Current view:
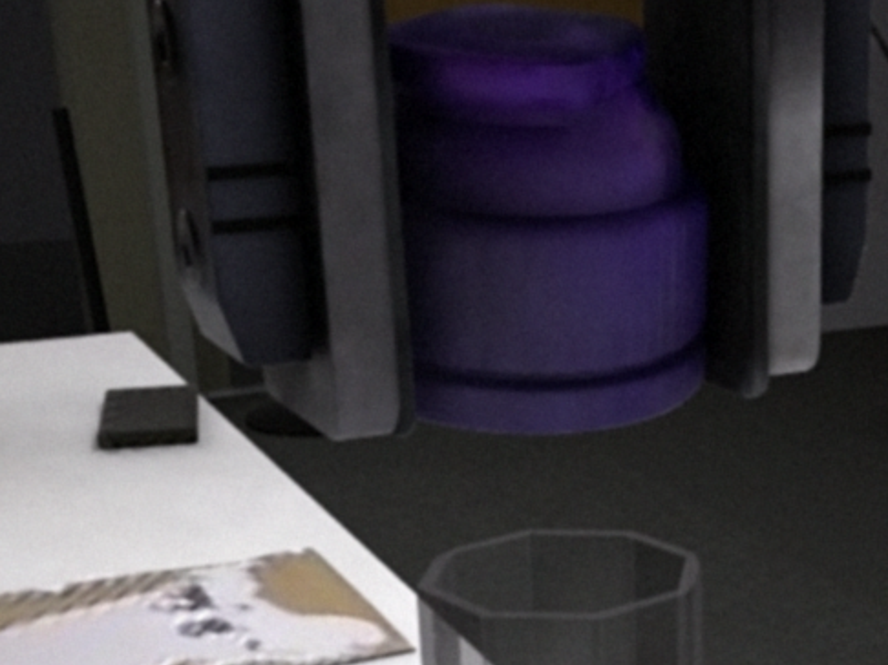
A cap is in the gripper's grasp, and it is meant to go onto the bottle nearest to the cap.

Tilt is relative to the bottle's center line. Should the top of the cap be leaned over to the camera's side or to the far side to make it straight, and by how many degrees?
To the far side, 8 degrees.

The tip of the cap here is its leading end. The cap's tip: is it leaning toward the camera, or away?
away

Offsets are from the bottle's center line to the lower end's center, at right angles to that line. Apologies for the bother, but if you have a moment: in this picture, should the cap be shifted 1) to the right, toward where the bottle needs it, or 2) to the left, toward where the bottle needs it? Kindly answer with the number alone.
1

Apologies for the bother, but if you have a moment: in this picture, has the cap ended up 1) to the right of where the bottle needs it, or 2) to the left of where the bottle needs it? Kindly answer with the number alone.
2

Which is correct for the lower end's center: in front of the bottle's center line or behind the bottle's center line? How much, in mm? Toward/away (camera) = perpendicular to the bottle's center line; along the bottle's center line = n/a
In front, 1.5 mm

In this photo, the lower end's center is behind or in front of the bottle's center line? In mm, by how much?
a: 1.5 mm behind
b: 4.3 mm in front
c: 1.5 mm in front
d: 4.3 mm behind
c
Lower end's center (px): (521, 366)
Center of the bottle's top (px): (560, 570)
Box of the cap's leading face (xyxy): [336, 306, 703, 437]
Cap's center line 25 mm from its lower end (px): (523, 73)
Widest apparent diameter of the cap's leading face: 367 px
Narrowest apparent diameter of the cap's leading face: 130 px

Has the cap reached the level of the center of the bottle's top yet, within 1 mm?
No
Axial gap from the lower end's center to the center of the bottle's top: 19.5 mm
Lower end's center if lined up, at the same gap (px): (553, 361)
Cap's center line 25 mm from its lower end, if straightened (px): (508, 67)
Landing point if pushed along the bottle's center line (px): (530, 576)
